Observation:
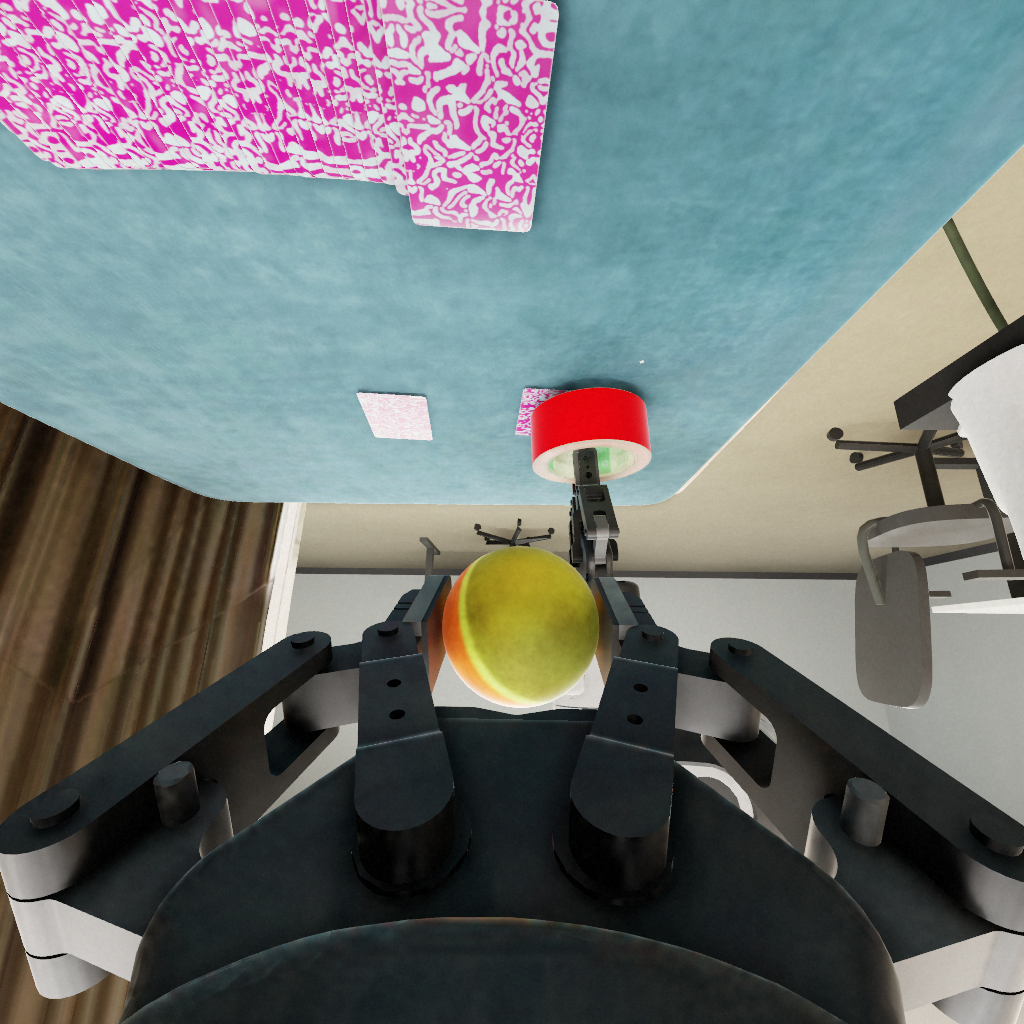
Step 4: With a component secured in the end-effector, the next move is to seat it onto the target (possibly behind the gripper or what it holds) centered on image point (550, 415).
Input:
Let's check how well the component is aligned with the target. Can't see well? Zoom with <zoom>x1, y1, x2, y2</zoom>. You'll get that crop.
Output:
<zoom>480, 310, 790, 620</zoom>
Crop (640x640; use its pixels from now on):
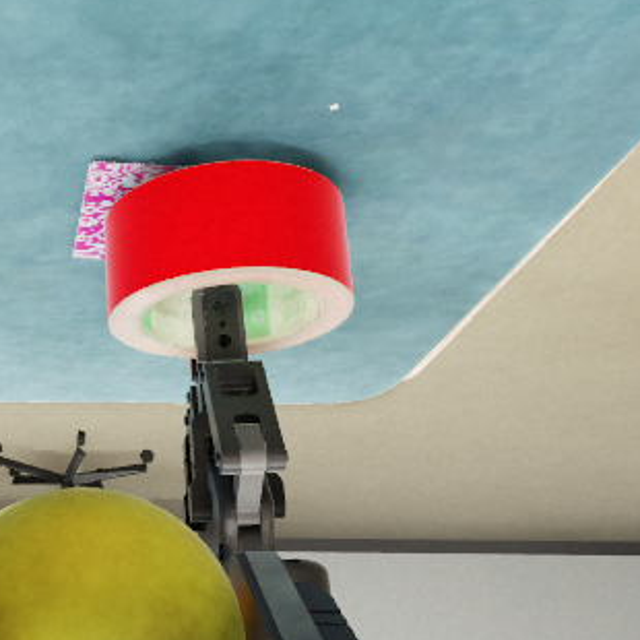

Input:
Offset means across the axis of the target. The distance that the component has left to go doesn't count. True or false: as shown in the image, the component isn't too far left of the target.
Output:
True

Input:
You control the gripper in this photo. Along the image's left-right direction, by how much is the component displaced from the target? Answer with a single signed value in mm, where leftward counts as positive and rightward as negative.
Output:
-32.4 mm

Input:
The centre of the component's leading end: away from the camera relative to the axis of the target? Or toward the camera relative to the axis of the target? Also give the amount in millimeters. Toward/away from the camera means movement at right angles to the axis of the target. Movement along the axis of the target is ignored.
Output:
toward, 7.5 mm

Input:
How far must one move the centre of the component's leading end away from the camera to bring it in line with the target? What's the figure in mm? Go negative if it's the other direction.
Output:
7.5

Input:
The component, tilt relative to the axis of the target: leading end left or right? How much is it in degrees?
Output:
left, 2 deg

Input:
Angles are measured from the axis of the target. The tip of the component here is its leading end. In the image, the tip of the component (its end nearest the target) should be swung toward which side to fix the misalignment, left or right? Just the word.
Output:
right
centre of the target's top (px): (146, 217)
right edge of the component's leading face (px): (341, 210)
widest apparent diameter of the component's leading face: 239 px
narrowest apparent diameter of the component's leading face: 107 px
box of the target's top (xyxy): [73, 161, 233, 263]
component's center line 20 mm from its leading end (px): (224, 263)
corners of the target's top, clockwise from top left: (90, 161), (233, 168), (191, 263), (73, 258)
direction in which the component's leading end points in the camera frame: [-0.03, -0.96, 0.27]
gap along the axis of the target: 7.0 mm
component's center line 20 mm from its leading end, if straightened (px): (222, 263)
